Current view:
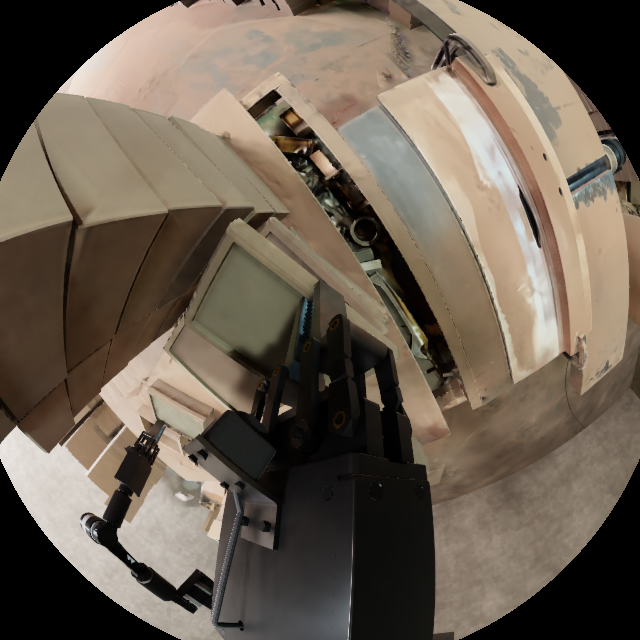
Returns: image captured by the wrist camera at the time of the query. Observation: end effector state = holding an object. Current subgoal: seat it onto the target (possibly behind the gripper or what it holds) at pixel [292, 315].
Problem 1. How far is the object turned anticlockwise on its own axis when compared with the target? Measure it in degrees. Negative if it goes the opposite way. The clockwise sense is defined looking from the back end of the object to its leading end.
1.2
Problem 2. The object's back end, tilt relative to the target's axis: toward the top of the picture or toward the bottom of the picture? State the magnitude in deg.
Down, 11.6°
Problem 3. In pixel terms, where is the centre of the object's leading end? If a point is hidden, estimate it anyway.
[282, 331]
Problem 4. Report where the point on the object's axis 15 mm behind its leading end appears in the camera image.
[278, 342]
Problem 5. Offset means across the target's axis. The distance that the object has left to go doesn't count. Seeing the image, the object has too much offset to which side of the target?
The right
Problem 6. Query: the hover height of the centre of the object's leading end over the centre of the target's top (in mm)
46.2 mm
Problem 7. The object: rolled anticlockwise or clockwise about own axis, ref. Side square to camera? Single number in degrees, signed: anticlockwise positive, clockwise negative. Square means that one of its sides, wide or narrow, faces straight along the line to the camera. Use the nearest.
-16.0
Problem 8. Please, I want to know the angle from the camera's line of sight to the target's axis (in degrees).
29.0°
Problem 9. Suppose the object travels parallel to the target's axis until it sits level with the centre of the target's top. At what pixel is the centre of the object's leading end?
[295, 311]
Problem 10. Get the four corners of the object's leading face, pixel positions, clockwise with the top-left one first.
[238, 217], [399, 349], [313, 400], [188, 314]
